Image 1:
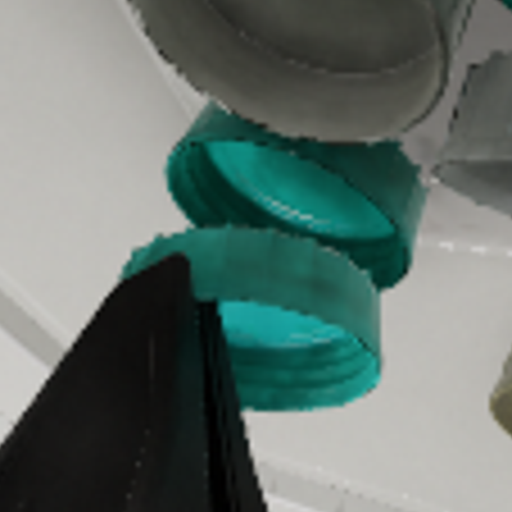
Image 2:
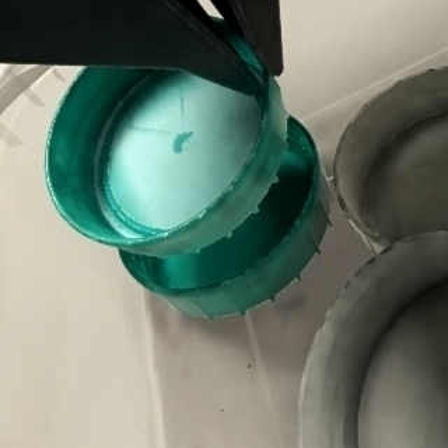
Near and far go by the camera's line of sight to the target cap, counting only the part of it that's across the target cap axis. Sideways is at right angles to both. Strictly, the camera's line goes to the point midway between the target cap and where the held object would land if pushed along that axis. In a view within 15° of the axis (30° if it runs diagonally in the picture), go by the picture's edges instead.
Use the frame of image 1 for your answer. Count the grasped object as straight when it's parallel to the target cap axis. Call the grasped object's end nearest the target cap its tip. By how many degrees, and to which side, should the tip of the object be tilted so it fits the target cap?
16° to the right

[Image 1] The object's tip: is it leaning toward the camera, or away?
away
